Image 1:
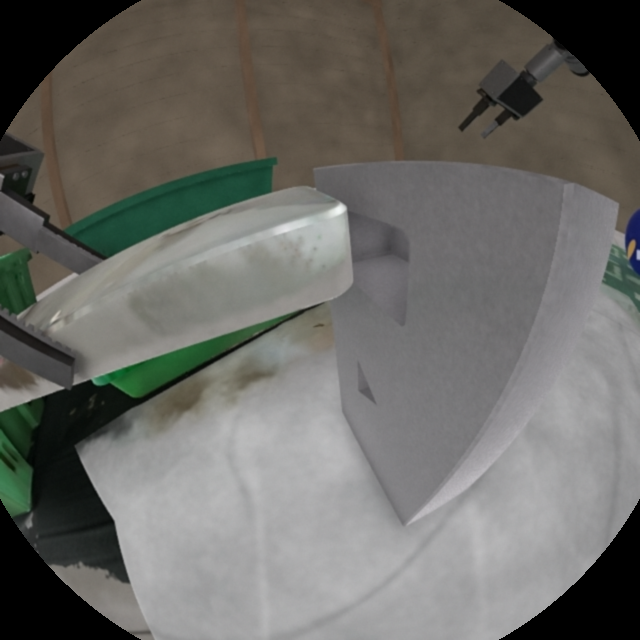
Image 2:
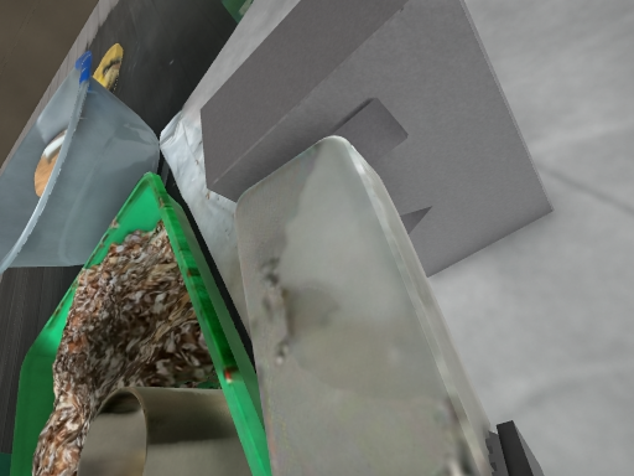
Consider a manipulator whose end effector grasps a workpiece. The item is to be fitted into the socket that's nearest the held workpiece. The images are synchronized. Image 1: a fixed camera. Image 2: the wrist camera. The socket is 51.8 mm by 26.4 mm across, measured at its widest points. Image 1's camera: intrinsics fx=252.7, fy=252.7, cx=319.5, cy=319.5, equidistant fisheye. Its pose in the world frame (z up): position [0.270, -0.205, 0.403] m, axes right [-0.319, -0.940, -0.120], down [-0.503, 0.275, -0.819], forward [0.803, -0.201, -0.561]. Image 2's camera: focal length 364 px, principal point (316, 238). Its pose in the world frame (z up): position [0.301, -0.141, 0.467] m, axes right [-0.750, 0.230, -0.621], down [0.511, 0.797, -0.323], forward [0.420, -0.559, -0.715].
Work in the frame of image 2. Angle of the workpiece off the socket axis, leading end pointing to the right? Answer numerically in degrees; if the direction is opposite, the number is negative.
0.7
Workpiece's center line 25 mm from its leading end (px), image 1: (259, 245)
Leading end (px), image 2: (301, 180)
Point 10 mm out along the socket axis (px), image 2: (342, 180)
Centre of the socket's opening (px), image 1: (359, 253)

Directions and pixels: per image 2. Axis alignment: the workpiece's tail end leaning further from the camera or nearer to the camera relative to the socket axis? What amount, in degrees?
Further, 3.4°

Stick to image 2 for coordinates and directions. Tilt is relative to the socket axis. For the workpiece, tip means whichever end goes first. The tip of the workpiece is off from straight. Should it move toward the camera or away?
away
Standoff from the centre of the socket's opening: 4.7 mm

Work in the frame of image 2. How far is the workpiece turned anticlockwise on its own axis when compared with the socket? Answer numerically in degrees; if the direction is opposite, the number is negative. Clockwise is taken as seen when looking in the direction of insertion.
-5.6

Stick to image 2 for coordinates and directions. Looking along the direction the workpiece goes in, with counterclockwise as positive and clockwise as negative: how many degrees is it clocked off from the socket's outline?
-5.6°
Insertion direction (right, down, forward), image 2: [-0.23, -0.80, 0.56]
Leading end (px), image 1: (330, 226)
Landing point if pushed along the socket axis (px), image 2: (298, 171)
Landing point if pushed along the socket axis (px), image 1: (342, 224)
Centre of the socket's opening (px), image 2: (335, 161)
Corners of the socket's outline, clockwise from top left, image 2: (261, 186), (373, 92), (410, 136), (307, 212)
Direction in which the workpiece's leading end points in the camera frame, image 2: [-0.23, -0.83, 0.51]
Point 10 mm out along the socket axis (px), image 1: (330, 260)
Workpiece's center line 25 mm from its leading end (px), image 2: (317, 237)

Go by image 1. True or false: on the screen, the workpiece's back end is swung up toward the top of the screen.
False

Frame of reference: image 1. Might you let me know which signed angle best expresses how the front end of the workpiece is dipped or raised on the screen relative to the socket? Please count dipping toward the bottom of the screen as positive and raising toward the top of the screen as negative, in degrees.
-1.9°
